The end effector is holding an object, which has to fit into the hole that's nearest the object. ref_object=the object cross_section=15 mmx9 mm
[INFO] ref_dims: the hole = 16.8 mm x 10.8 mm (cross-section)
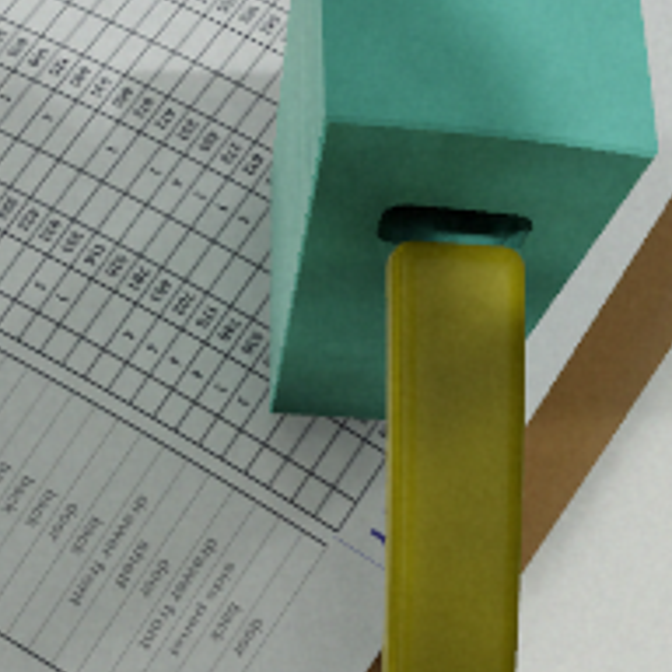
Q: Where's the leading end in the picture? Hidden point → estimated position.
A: (454, 246)
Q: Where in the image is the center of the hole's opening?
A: (454, 229)
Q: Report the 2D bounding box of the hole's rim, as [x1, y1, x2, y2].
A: [373, 202, 539, 255]
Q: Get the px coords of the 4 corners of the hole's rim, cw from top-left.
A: (385, 202), (539, 217), (517, 255), (373, 242)
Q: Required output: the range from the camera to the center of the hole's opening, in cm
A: 15.6 cm
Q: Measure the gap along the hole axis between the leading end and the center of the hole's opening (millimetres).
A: 1.2
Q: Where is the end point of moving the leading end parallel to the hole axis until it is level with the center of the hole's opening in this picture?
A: (454, 237)
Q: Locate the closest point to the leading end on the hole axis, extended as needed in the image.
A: (454, 238)
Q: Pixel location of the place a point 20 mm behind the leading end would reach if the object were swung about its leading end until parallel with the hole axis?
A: (458, 411)
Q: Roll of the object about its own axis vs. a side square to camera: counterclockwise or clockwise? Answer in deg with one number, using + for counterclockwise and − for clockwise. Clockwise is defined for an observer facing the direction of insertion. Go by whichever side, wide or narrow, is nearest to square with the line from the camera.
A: -10
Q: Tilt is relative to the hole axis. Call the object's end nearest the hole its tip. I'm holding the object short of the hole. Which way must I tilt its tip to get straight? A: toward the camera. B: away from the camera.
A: B
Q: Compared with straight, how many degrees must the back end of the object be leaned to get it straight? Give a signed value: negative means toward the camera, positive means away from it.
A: -14°
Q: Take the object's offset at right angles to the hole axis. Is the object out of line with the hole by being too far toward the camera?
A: No
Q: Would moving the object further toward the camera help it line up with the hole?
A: Yes
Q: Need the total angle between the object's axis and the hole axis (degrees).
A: 14
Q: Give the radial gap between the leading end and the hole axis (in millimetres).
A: 2.2
